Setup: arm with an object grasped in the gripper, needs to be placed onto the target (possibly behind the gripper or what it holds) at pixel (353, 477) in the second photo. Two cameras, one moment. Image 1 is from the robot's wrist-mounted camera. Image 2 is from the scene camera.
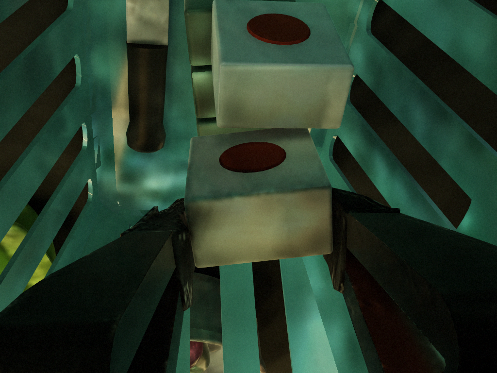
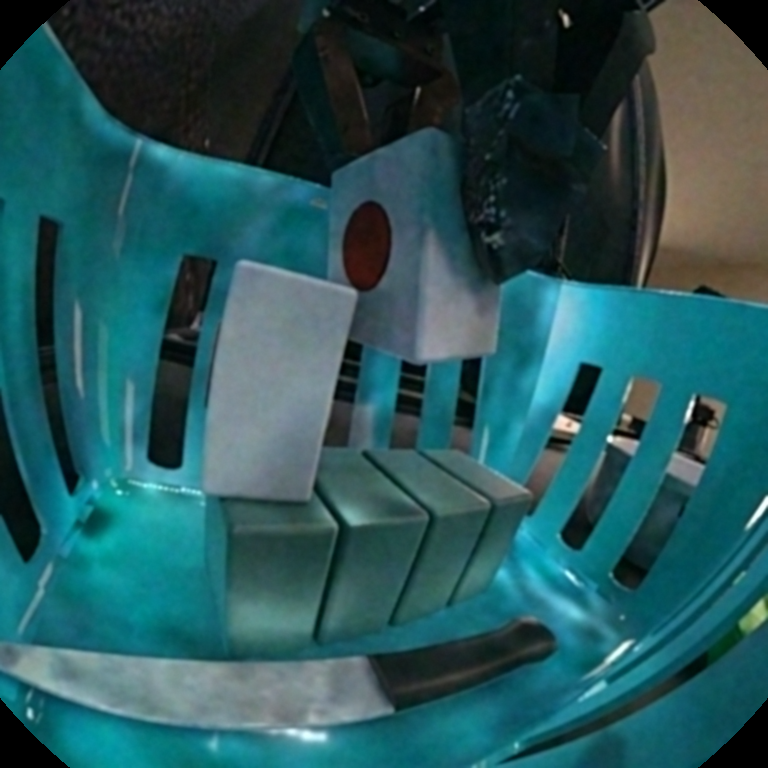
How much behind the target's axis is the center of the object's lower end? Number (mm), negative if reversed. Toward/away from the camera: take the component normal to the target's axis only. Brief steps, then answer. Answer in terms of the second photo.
The second photo: leading end at (402, 341), target at (353, 477)
The first photo: leading end at (251, 160), target at (244, 93)
Let g be the gap along the axis, d the offset away from the second photo's camera, and s the offset to the right in the second photo
s ≈ 3.1 mm
In the second photo it looks 29.9 mm out along the axis: 0.91 g + 0.42 d - 0.01 s = 29.9
In the first photo it looks -1.1 mm across the axis (right is positive): 0.76 d - 0.65 s = -1.1
Solving: g = 32.3 mm, d = 1.2 mm
So: 1.2
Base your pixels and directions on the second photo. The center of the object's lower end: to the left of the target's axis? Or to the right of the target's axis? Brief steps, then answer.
Leading end at (402, 341), target at (353, 477)
Gap along the axis ≈ 32.4 mm
Pushed straight on, it lands at (366, 478)
Its miss has a component of 13.2 px to the right
Scale that way ≈ 4.32 px/mm
Offset = 13.2 / 4.32 = 3.1 mm
So: right
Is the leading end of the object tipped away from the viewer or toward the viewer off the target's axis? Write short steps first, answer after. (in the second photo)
If it were straight, the object would be seen about 89° from end-on
It's seen about 79° from end-on
Its rear end leans 89 - 79 = 10° toward the viewer, so its leading end points away from the viewer
So: away
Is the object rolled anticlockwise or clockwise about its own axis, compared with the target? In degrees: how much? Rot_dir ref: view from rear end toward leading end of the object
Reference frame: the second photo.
anticlockwise, 3°
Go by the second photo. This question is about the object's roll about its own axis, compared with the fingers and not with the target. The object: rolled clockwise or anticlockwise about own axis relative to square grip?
anticlockwise
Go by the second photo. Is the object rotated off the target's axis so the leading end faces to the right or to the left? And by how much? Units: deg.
right, 11°
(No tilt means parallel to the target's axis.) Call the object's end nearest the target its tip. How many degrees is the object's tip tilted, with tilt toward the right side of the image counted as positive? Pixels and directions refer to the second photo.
11°
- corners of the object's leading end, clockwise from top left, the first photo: (190, 135), (306, 123), (309, 183), (199, 194)
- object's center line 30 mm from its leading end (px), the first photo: (258, 209)
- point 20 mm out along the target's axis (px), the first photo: (249, 127)
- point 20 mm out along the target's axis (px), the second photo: (374, 394)
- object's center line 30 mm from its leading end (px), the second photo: (409, 202)
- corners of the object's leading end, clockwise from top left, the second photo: (325, 331), (394, 327), (496, 356), (417, 367)
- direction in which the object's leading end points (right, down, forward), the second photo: [-0.04, 0.95, 0.31]
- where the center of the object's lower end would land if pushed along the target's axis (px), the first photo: (242, 101)
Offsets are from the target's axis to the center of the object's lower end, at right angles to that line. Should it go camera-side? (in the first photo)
Yes.
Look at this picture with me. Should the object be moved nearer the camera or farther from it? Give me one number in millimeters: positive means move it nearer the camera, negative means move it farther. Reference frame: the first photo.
+3.1 mm
